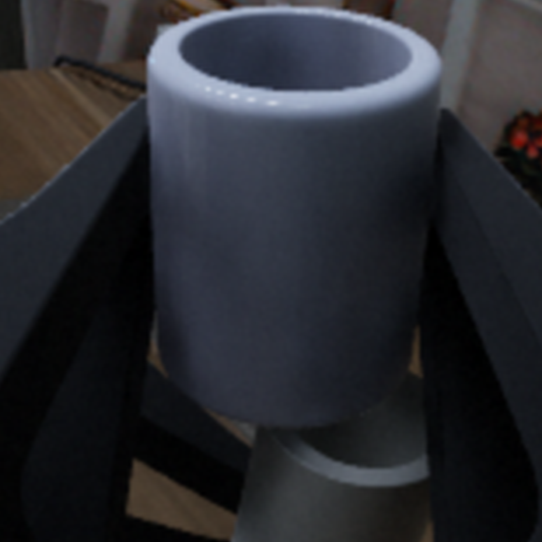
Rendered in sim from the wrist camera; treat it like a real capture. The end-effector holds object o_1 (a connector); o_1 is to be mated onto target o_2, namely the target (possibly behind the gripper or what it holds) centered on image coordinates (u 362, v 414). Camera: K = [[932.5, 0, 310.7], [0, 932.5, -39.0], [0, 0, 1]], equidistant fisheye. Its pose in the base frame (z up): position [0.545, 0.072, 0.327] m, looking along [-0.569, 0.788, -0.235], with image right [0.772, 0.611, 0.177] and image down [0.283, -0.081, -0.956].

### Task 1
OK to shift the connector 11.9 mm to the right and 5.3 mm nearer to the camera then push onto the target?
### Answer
No. Tilt the connector's back end 7.7 deg to the right, pivoting on its lower end. Then make that move, and push it straight on.
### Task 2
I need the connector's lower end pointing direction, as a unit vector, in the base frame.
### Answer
[0.10, 0.09, -0.99]
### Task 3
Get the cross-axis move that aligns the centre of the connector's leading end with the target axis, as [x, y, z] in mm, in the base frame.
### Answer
[13.0, 1.2, 0.0]
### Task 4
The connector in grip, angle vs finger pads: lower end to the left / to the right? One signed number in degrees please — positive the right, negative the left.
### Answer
0.1
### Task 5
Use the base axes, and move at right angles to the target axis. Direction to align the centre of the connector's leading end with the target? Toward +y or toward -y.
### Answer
+y
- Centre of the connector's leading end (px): (285, 347)
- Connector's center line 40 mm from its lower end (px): (295, 65)
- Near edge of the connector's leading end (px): (258, 430)
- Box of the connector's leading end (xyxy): [157, 278, 411, 432]
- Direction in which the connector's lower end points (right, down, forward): [-0.04, 0.97, 0.25]
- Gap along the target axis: 4.0 mm
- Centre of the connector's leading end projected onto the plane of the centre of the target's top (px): (280, 369)
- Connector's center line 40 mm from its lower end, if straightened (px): (343, 69)
